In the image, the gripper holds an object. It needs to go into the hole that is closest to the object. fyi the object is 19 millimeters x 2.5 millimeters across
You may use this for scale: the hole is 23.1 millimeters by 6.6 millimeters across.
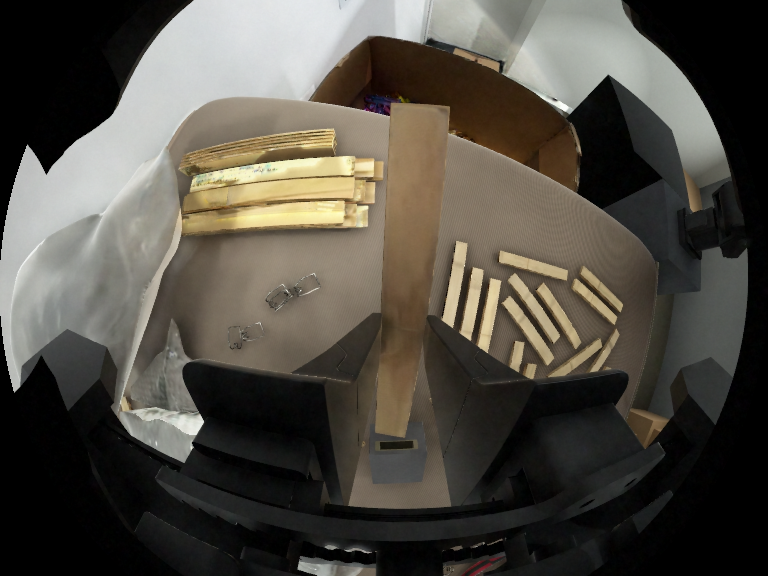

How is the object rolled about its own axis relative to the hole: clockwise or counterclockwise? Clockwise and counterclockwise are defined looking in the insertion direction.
clockwise
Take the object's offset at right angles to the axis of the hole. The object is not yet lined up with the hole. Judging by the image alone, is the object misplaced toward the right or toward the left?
Toward the left
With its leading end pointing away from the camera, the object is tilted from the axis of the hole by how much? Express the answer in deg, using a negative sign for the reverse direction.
5
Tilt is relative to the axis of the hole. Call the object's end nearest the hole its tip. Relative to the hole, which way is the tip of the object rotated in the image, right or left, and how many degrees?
Left, 4 degrees
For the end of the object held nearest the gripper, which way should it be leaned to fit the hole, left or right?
left
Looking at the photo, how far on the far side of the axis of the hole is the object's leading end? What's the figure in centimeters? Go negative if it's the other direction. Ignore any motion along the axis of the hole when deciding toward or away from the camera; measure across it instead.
-0.21
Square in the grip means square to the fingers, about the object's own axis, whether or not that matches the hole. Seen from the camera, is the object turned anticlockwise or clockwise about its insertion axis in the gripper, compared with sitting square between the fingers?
Clockwise
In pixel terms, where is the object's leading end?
(390, 433)
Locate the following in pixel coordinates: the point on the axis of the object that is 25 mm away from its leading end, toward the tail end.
(393, 411)
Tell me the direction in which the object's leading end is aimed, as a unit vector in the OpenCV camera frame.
[-0.05, 0.88, 0.46]
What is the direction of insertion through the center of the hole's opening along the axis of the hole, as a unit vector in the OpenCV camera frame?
[0.03, 0.93, 0.38]
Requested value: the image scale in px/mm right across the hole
1.5
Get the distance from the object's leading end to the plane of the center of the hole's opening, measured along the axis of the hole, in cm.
1.69
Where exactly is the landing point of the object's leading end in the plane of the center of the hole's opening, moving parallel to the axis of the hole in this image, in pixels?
(390, 447)
